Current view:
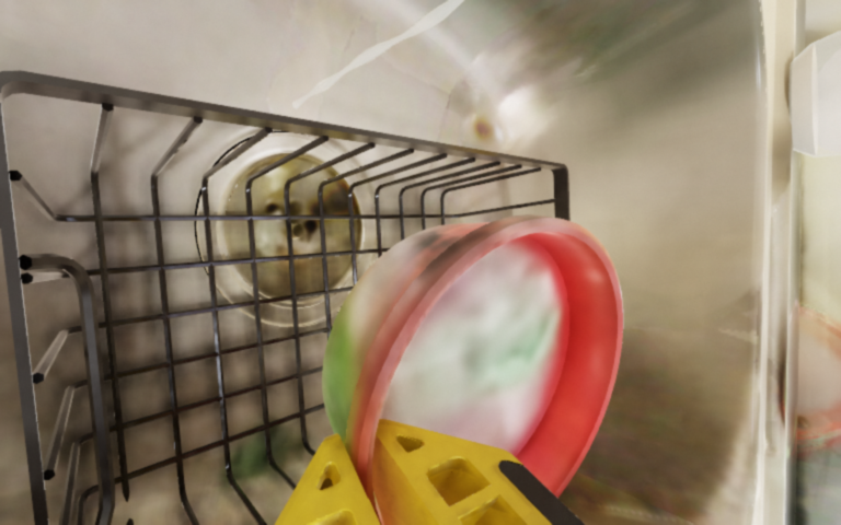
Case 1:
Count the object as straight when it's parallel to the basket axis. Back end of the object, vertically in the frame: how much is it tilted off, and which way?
14°, down
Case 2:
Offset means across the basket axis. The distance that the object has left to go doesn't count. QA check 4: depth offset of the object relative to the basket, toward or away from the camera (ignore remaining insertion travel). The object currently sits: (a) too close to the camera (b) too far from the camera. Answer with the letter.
a
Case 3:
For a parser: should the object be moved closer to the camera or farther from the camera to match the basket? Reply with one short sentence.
It should be moved farther from the camera.
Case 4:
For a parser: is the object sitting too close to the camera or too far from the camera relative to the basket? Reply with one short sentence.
It is too close to the camera.
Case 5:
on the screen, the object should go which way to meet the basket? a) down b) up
b
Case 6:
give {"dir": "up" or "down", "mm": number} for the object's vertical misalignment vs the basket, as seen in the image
{"dir": "down", "mm": 7}
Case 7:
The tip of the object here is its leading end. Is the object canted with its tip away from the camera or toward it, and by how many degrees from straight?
Tip away from the camera, 4°
